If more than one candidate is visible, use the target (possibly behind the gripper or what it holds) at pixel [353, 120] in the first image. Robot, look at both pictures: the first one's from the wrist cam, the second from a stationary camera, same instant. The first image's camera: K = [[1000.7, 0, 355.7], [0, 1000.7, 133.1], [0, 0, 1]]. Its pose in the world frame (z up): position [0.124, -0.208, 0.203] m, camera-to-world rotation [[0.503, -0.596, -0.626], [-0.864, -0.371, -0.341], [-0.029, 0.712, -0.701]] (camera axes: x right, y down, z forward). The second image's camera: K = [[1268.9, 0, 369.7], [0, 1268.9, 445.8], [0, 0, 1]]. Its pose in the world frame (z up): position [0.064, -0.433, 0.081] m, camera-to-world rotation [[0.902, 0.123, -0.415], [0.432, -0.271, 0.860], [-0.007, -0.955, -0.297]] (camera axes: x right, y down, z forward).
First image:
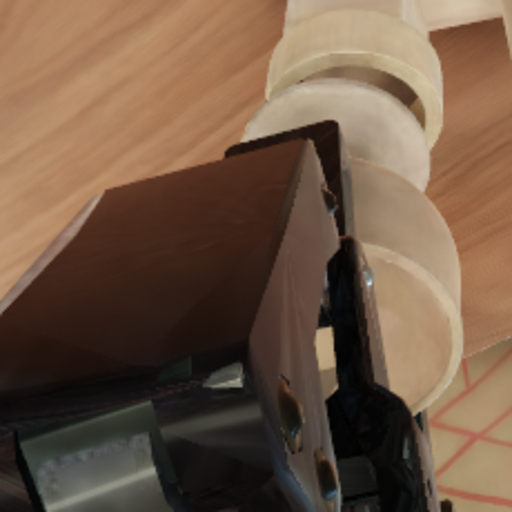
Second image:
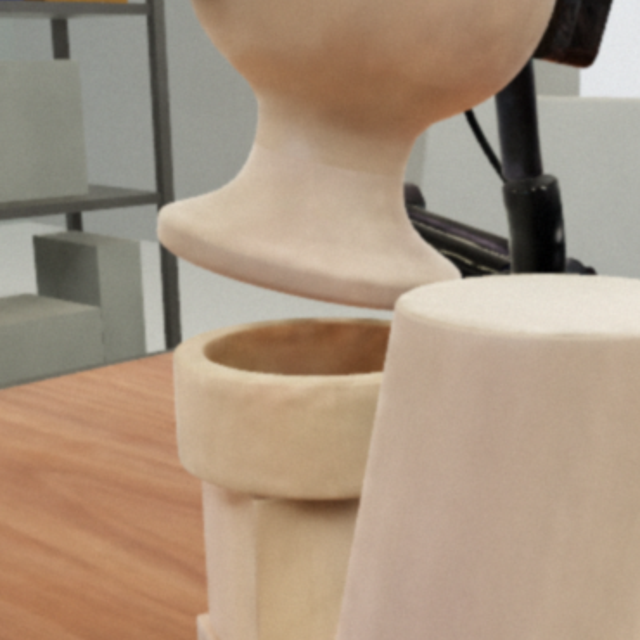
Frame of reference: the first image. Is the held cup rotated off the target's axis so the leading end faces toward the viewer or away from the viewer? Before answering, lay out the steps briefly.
If it were straight, the held cup would be seen about 47° from end-on
It's seen about 34° from end-on
Its tail end leans 47 - 34 = 13° toward the viewer, so its leading end points away from the viewer
Answer: Away
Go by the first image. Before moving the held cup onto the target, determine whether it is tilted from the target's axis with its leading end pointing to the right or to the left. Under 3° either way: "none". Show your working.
Leading end at x=334, y=158
50 mm back along its center line: x=329, y=315
If it were straight, that would be at x=322, y=355
The difference has a component of 5.0 px to the right
At about 5.53 px/mm, that's 5.0 / 5.53 = 0.9 mm
Its tail end leans asin(0.9 / 50) = 1° that way, so its leading end points to the left
Answer: none
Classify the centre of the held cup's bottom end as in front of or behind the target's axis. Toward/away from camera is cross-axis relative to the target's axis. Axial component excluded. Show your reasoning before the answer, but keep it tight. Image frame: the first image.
The first image: leading end at x=334, y=158, target at x=353, y=120
The second image: leading end at x=306, y=269, target at x=323, y=346
Let g be the gap along the axis, d the offset away from the first image's camera, and s the offset to the right in the first image
s ≈ -3.7 mm
In the first image it looks 8.4 mm out along the axis: 0.7 g + 0.71 d + 0.01 s = 8.4
In the second image it looks -2.0 mm across the axis (right is positive): -1.0 d = -2.0
Solving: g = 10.0 mm, d = 2.0 mm
Answer: Behind
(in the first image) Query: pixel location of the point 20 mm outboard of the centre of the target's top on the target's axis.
x=350, y=187
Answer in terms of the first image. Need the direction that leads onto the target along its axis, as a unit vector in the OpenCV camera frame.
[0.03, -0.71, 0.70]
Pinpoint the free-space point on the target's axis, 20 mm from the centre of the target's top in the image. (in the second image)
x=320, y=197
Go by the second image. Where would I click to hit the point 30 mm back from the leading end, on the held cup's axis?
x=353, y=44
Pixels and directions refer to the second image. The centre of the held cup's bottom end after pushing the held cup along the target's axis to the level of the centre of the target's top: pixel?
x=308, y=340
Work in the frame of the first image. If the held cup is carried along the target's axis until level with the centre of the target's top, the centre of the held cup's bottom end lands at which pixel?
x=336, y=126
